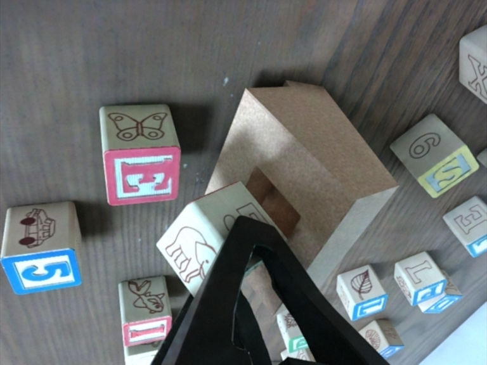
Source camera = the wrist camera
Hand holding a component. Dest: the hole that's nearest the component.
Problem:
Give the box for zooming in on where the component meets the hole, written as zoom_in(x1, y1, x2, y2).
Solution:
zoom_in(130, 120, 360, 350)
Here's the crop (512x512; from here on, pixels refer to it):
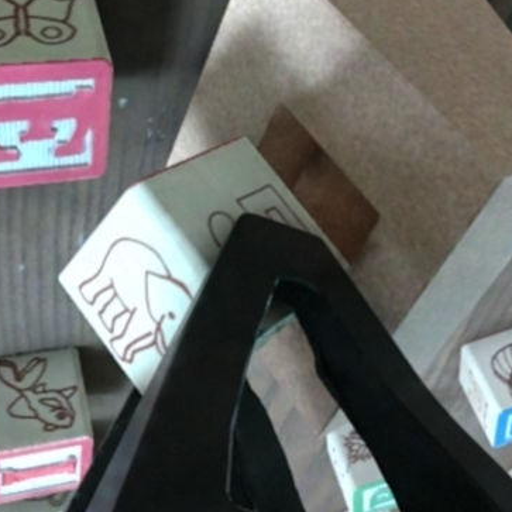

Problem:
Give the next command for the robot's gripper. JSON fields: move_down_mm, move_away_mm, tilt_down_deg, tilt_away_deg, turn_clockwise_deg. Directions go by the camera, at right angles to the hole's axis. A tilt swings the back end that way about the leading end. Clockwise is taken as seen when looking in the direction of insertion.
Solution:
{"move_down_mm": -3.0, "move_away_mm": -0.3, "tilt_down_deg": -9, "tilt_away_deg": 12, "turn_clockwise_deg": -12}

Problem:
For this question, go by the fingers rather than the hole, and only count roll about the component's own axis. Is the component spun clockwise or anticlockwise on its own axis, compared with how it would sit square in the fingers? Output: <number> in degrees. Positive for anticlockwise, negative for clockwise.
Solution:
-7

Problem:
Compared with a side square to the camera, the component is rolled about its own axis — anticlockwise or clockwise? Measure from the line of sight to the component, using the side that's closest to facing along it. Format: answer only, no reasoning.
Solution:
anticlockwise
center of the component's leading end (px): (255, 242)
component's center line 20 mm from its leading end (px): (185, 284)
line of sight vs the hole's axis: 50°
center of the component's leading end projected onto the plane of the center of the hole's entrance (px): (301, 228)
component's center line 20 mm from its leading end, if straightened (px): (165, 271)
